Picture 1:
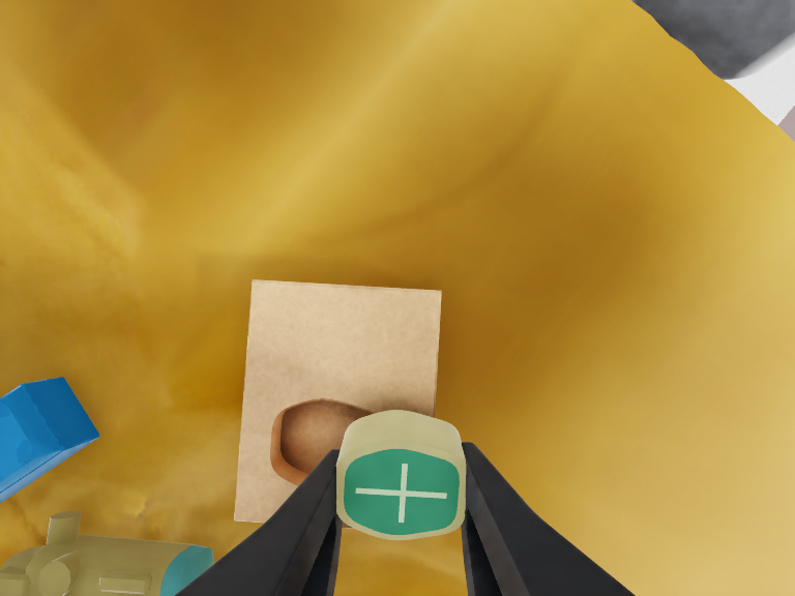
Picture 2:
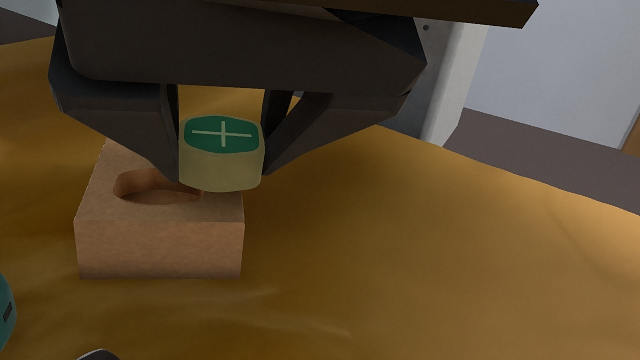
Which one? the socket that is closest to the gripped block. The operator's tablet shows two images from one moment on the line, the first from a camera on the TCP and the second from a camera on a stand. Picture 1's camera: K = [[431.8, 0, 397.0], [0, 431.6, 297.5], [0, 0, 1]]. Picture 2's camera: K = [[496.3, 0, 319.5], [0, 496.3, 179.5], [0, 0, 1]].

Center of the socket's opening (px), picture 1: [326, 445]
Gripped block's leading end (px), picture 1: [401, 455]
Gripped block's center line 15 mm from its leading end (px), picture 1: [401, 489]
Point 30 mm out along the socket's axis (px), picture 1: [301, 487]
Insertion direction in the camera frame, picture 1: [0.01, 0.05, 1.00]
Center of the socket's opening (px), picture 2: [159, 185]
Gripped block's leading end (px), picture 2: [218, 168]
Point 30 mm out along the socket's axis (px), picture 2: [159, 108]
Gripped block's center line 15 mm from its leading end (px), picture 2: [221, 136]
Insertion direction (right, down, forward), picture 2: [-0.15, 0.85, 0.50]
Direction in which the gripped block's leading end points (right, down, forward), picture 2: [-0.20, 0.73, 0.65]
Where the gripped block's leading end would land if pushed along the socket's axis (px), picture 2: [217, 186]
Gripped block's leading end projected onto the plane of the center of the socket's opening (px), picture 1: [401, 446]

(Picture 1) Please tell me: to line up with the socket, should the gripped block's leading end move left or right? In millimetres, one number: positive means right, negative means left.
-19.8

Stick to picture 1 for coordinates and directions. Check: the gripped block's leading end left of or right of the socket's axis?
Right

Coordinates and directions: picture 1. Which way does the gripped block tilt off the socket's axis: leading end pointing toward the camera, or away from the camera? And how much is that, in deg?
Toward, 11°

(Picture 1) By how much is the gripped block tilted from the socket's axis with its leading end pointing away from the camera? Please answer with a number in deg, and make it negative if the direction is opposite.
-11

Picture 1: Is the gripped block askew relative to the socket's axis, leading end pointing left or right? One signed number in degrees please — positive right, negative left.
-3

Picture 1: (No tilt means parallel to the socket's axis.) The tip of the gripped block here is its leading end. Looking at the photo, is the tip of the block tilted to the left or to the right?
To the left.
